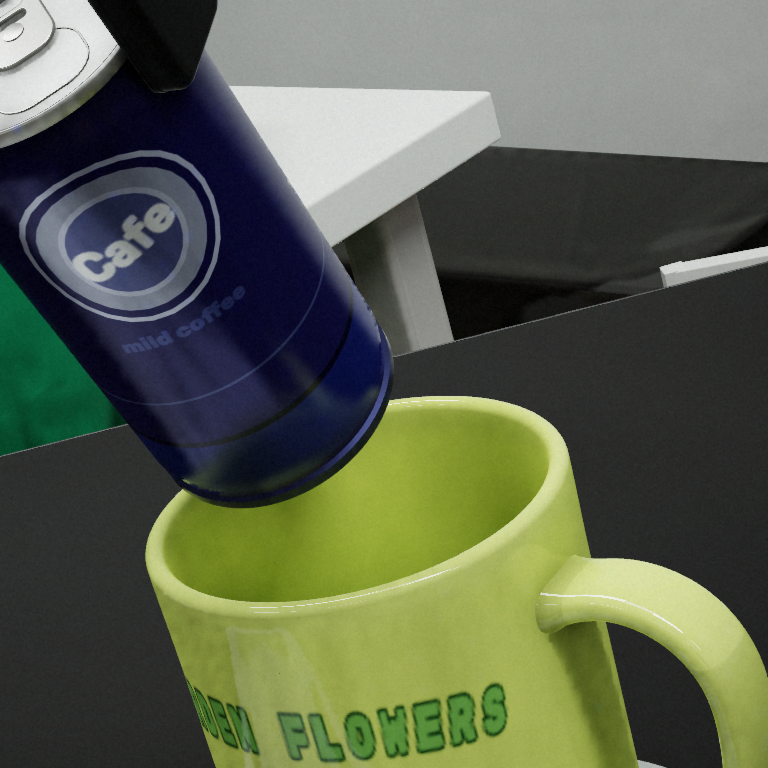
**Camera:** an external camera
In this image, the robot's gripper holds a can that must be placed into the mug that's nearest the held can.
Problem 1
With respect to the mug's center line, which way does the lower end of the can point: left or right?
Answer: right
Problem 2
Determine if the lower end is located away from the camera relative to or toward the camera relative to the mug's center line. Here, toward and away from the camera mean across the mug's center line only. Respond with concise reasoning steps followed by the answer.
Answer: Lower end at (276, 401), mug at (353, 494)
Gap along the axis ≈ 21.0 mm
Pushed straight in, it lands at (303, 496)
Its miss has a component of 12.0 px away from the camera
Scale that way ≈ 2.17 px/mm
Offset = 12.0 / 2.17 = 5.5 mm
=> away
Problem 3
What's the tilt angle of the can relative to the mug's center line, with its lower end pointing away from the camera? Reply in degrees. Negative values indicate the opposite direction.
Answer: 24
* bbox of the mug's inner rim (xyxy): [159, 400, 548, 599]
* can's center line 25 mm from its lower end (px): (221, 325)
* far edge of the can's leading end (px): (241, 320)
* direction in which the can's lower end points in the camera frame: [0.38, 0.58, 0.72]
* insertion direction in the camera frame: [0.24, 0.89, 0.39]
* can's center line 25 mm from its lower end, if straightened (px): (242, 285)
